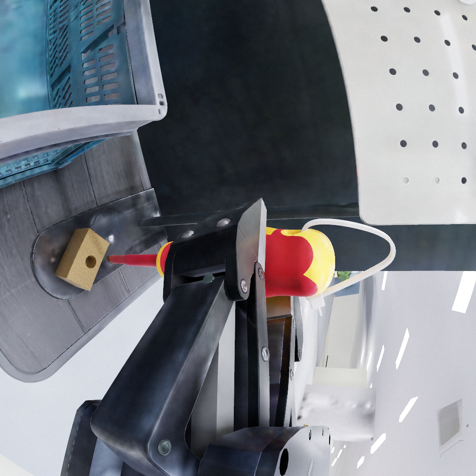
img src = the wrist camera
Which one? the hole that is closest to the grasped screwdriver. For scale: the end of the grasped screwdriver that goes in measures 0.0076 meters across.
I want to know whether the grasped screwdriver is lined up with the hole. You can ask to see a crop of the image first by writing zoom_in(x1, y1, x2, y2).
zoom_in(50, 210, 150, 310)
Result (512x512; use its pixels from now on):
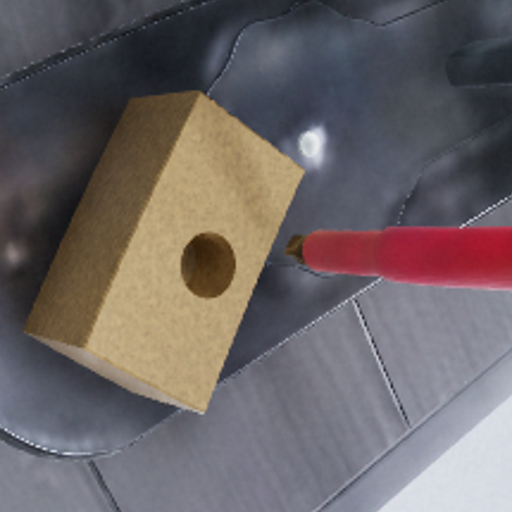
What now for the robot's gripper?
Swing the grasped screwdriver's rear end 10.9° farther from the camera, pivoting on its leading end. Move the grasped screwdriver 4.4 mm down in the image and 15.3 mm closer to the camera. Then slide it straight in.
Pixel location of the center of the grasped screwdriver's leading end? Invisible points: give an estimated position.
[287, 249]
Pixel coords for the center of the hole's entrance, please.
[208, 265]
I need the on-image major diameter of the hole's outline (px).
67
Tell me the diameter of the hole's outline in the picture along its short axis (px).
55
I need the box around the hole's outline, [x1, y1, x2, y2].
[180, 231, 235, 298]
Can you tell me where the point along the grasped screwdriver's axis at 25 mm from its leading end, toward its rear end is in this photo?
[340, 252]
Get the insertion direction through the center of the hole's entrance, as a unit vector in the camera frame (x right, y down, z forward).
[-0.91, 0.02, 0.42]
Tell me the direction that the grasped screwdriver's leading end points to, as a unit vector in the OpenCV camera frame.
[-0.81, 0.05, 0.58]
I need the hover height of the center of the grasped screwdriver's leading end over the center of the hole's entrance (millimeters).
5.0
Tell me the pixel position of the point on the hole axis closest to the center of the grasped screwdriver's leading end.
[221, 266]
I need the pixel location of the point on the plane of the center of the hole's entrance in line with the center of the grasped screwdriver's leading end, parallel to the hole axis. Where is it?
[274, 248]
